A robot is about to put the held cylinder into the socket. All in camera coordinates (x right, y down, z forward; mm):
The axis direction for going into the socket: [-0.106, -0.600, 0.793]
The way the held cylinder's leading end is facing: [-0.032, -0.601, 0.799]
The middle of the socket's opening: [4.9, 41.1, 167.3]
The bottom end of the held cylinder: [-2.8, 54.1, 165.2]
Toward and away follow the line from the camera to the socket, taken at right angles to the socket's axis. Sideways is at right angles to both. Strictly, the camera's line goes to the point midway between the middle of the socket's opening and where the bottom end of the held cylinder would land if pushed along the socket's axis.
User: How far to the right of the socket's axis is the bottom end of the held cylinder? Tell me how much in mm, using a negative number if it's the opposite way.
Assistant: -10

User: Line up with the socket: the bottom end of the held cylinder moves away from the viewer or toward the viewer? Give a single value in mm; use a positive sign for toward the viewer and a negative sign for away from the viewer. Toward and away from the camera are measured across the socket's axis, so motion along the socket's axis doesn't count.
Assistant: 8

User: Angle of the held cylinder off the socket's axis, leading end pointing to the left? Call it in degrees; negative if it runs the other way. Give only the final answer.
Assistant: -4.2

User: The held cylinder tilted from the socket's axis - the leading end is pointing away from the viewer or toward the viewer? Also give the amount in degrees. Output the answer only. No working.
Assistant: 0.5 degrees away
